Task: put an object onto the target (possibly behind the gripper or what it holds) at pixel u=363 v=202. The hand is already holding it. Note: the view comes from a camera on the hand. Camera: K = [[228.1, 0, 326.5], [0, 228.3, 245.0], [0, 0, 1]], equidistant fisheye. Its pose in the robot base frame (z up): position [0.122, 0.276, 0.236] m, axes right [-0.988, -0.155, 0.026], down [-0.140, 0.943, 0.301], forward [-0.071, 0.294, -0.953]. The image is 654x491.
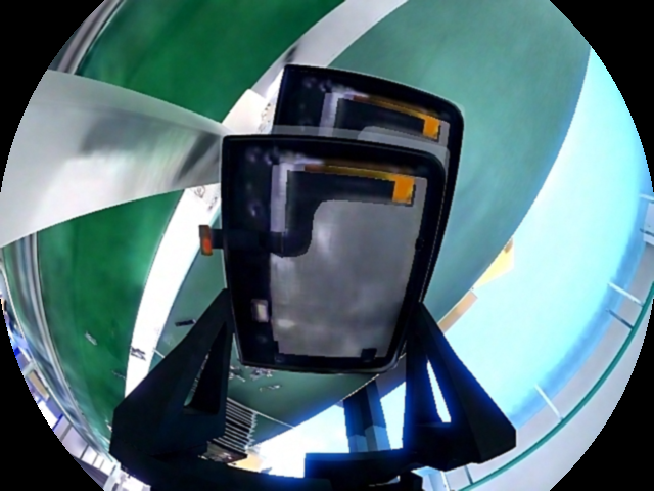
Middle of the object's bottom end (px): x=325, y=276
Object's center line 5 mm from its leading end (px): x=325, y=281
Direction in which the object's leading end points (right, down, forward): [-0.01, -0.33, 0.94]
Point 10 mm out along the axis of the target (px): x=367, y=205
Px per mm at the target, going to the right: 2.2
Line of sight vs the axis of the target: 13°
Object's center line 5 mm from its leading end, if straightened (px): x=325, y=281
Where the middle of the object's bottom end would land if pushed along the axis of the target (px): x=325, y=272
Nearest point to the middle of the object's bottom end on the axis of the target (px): x=365, y=204
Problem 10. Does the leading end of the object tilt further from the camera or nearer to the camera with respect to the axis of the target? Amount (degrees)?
Nearer, 1°
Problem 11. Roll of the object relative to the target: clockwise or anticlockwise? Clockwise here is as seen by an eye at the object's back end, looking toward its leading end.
Anticlockwise
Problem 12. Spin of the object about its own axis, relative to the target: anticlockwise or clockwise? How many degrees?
Anticlockwise, 4°
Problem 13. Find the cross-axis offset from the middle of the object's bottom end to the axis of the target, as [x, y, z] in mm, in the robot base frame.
[-11.7, -35.6, 0.0]
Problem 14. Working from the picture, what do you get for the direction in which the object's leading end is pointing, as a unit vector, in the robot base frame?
[-0.01, -0.03, -1.00]
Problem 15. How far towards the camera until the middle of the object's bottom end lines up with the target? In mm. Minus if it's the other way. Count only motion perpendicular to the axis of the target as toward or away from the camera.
25.6
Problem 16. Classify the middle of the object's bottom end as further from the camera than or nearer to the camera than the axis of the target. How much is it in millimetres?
Further, 25.6 mm
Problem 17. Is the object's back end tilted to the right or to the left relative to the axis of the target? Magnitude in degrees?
Left, 1°
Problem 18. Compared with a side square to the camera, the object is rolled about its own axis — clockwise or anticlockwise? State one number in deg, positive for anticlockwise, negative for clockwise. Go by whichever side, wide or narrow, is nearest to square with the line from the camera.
-5
